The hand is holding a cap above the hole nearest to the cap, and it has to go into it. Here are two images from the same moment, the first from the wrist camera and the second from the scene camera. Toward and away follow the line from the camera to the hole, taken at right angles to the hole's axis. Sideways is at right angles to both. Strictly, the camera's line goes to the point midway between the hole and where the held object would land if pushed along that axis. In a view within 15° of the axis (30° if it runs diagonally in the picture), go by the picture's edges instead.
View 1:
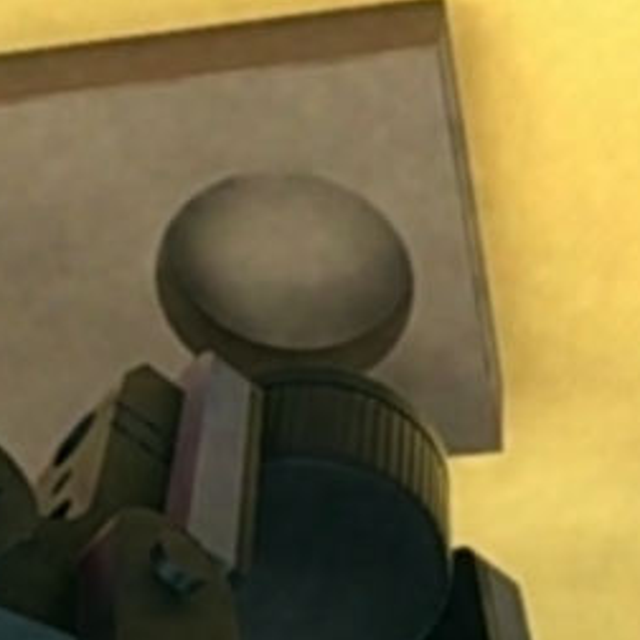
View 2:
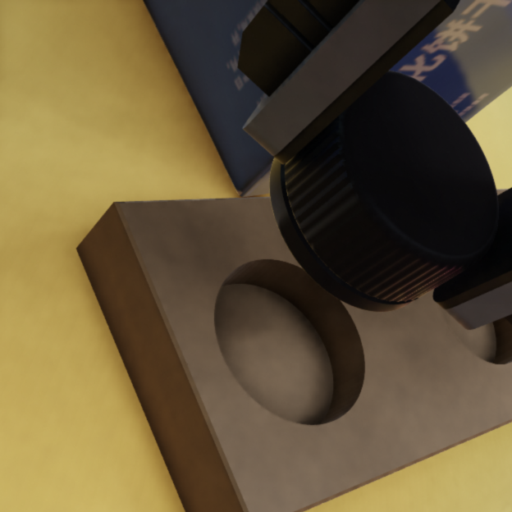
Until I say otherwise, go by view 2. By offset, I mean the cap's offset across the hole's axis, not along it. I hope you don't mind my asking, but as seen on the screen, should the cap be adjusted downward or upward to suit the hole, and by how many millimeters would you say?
Downward, 9.8 mm
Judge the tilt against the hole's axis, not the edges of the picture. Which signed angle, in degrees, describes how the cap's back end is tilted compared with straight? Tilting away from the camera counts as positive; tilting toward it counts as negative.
-3°
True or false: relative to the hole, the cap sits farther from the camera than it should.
False
